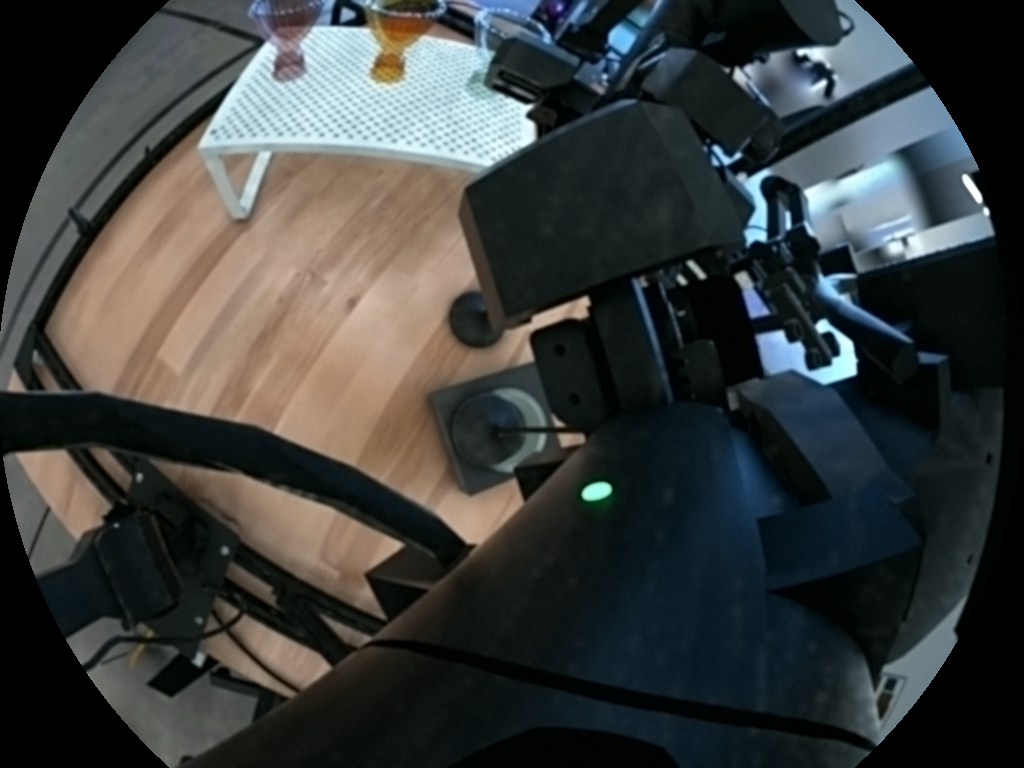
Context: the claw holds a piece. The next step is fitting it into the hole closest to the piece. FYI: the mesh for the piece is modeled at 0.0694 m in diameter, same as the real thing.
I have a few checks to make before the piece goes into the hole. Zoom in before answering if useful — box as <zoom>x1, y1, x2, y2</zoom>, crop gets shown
<zoom>360, 300, 640, 580</zoom>
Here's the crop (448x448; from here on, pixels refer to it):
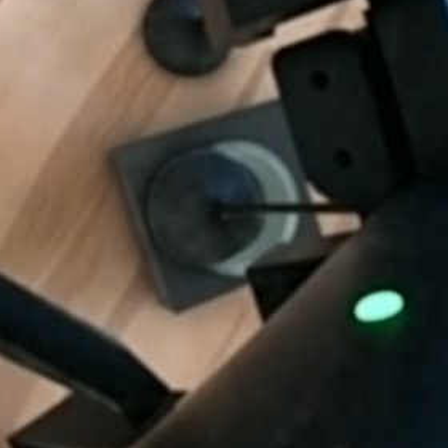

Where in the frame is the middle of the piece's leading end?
(204,207)

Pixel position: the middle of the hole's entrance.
(238,208)

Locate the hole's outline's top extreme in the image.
(240,151)

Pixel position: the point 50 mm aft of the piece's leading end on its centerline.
(241,208)

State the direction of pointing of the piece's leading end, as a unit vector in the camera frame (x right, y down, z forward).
[-0.44, 0.11, 0.89]

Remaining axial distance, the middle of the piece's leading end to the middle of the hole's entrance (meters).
Hard to tell at this size: probably 0.000 to 0.024 m. A closer look would settle it.

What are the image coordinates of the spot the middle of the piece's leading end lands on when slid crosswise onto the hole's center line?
(245,208)

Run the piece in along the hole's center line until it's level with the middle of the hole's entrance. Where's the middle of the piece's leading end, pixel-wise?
(198,207)

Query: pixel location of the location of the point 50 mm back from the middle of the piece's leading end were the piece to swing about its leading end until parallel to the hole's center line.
(236,208)

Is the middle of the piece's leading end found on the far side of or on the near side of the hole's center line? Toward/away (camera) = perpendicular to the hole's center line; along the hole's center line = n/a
near side

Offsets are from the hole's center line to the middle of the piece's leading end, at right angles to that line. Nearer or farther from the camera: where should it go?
farther

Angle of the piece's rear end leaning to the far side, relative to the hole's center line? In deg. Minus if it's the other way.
3
